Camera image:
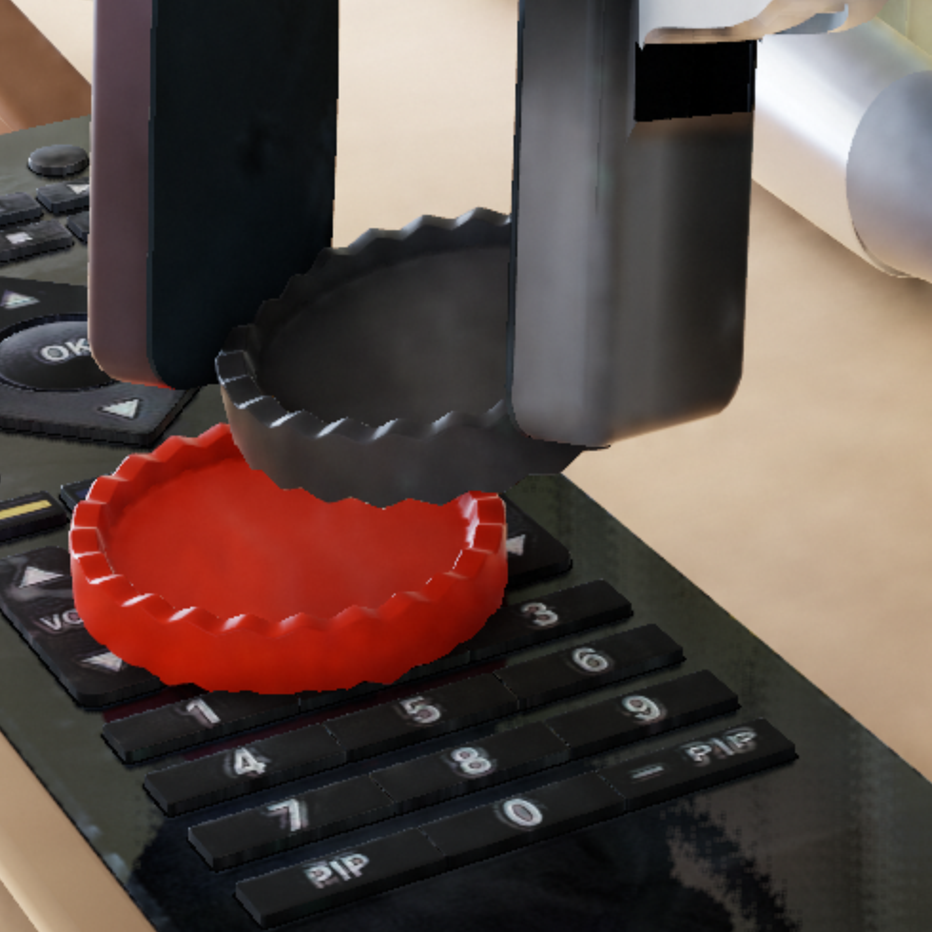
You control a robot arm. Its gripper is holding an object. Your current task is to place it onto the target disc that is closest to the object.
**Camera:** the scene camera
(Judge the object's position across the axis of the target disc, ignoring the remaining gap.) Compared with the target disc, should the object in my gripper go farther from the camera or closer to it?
It should go farther from the camera.
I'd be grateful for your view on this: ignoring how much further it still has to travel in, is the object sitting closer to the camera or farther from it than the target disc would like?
closer
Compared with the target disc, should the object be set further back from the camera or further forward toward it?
Further back
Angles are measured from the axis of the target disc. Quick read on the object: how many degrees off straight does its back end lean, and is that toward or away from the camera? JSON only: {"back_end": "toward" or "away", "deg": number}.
{"back_end": "toward", "deg": 1.6}
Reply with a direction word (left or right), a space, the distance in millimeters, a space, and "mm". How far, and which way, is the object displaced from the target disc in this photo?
right 12.8 mm
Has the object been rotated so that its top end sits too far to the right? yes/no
no
